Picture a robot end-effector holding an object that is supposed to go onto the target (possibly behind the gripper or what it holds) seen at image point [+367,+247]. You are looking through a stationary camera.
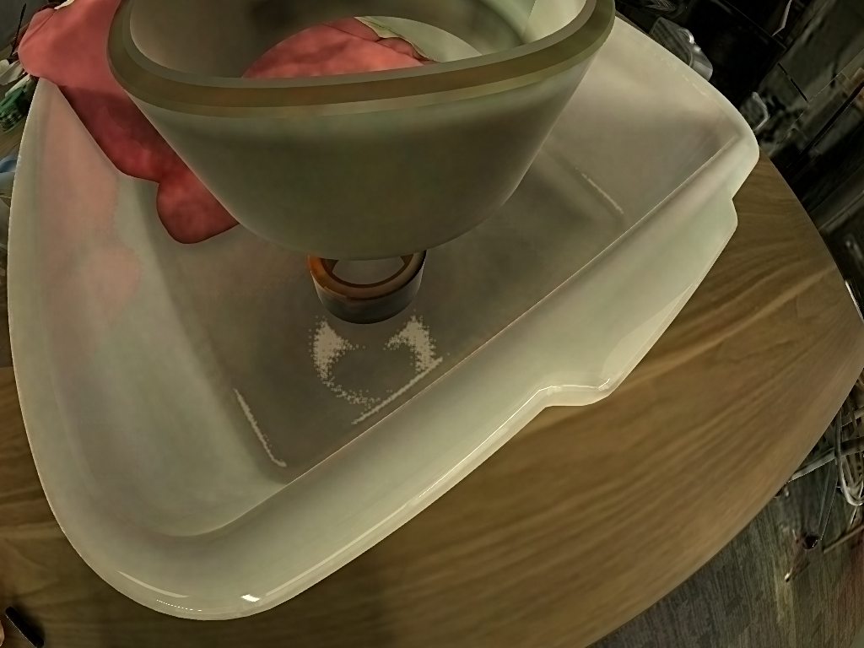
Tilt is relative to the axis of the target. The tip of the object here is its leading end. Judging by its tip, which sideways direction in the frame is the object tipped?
Right
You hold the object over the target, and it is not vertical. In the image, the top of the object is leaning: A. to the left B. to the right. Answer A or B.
A
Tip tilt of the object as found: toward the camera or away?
As found, the tip is tilted 14° away from the camera.
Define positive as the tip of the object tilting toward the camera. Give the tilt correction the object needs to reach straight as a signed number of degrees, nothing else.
14
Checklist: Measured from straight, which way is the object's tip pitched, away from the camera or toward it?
The tip is pitched 14° away from the camera.
